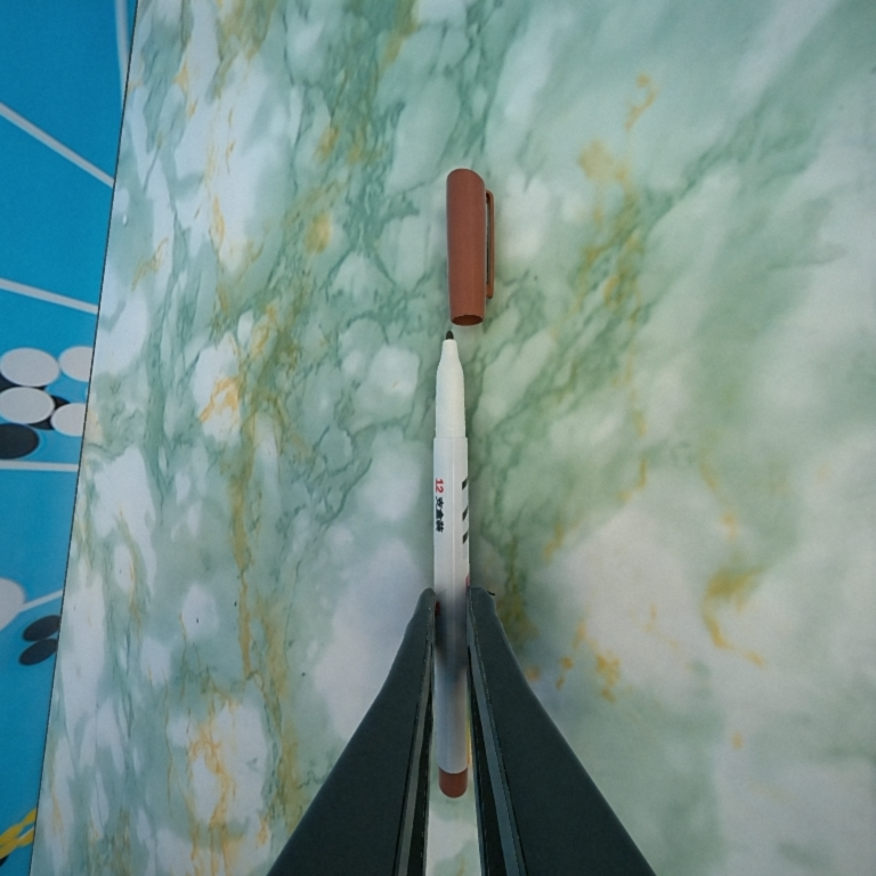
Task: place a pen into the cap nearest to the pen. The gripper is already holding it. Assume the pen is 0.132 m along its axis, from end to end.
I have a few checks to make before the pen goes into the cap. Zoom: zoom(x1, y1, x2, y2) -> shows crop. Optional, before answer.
zoom(400, 290, 530, 420)
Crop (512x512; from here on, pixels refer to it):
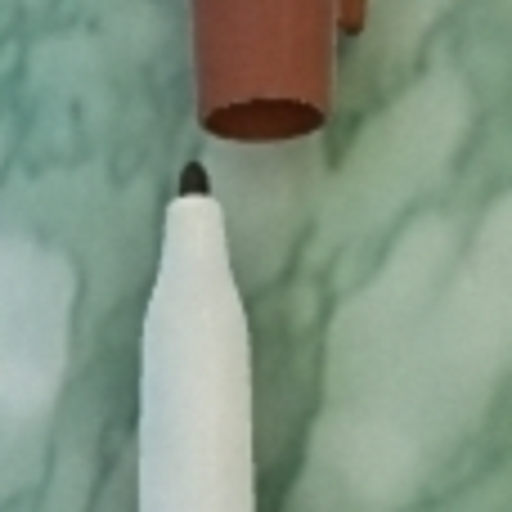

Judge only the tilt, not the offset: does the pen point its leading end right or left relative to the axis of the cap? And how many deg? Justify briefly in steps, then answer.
Leading end at [193, 161]
20 mm back along its center line: [195, 418]
If it were straight, that would be at [196, 420]
The difference has a component of 0.6 px left
At about 12.96 px/mm, that's 0.6 / 12.96 = 0.0 mm
Its tail end leans asin(0.0 / 20) = 0° that way
So: 0°

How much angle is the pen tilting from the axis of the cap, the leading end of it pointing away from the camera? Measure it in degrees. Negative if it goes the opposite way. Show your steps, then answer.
If it were straight, the pen would be seen about 72° from end-on
It's seen about 69° from end-on
Its tail end leans 72 - 69 = 3° closer to the camera, so its leading end points farther from the camera
So: 3

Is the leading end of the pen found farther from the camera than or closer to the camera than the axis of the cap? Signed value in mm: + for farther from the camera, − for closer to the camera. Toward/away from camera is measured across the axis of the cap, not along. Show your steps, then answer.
Leading end at [193, 161], cap at [263, 121]
Gap along the axis ≈ 3.1 mm
Pushed straight in, it lands at [193, 121]
Its miss has a component of 2.4 px closer to the camera
Scale that way ≈ 4.51 px/mm
Offset = 2.4 / 4.51 = 0.5 mm
So: -0.5
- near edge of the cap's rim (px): [265, 98]
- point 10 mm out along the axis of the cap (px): [265, 250]
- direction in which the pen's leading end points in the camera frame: [-0.01, -1.00, 0.04]
